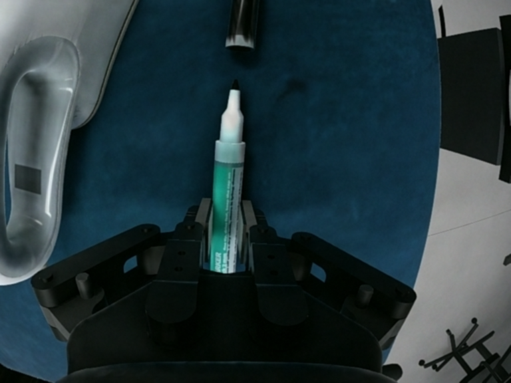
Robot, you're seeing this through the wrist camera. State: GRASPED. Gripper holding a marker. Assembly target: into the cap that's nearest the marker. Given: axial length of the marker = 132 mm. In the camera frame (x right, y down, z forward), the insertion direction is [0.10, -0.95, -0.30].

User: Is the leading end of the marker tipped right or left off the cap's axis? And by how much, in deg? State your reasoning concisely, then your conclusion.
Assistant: Leading end at (236, 79)
50 mm back along its center line: (228, 170)
If it were straight, that would be at (228, 170)
The difference has a component of 0.0 px left
At about 1.8 px/mm, that's 0.0 / 1.8 = 0.0 mm
Its tail end leans asin(0.0 / 50) = 0° that way
Answer: 0°
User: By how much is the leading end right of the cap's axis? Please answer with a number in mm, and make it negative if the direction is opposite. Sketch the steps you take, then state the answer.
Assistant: Leading end at (236, 79), cap at (240, 49)
Gap along the axis ≈ 17.7 mm
Pushed straight in, it lands at (239, 48)
Its miss has a component of 0.8 px left
Scale that way ≈ 1.87 px/mm
Offset = 0.8 / 1.87 = 0.4 mm
Answer: -0.4
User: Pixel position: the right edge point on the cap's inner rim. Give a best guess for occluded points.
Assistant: (251, 50)
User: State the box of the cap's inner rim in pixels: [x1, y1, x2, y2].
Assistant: [228, 46, 251, 51]
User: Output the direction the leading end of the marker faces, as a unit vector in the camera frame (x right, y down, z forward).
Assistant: [0.09, -0.95, -0.29]
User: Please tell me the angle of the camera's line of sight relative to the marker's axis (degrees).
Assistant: 83°
